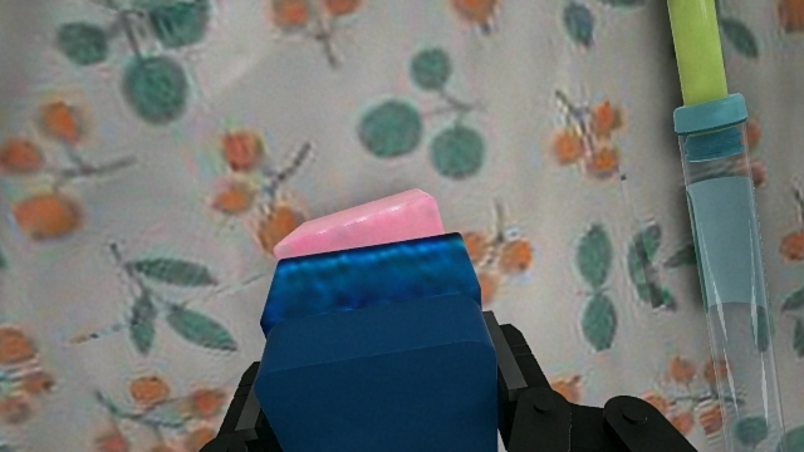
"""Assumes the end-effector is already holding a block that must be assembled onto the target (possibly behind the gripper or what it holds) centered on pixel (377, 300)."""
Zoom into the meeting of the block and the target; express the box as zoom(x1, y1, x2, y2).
zoom(180, 42, 590, 452)
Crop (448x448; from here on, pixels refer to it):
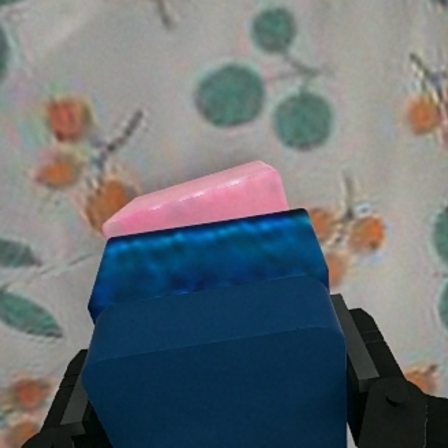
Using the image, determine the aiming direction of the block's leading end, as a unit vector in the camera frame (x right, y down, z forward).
[-0.08, -0.50, 0.86]
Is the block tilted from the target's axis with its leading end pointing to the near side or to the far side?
Near side
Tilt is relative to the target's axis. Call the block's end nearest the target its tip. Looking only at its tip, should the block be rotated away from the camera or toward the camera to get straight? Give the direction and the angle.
Away from the camera, 21°
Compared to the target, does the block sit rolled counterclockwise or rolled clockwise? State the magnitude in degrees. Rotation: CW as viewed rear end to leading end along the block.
8° clockwise
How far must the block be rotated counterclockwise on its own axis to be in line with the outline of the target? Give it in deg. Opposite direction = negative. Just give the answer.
+8
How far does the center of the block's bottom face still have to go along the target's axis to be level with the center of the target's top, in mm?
15.1 mm
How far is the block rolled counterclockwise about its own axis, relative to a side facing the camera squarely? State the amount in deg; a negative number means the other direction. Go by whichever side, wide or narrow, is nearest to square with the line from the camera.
+6
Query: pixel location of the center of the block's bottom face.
x=222, y=294
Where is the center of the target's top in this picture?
x=215, y=282
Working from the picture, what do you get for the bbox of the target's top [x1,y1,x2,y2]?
[97, 169, 326, 389]
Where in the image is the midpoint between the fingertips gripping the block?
x=224, y=337
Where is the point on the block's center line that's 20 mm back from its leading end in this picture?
x=224, y=337
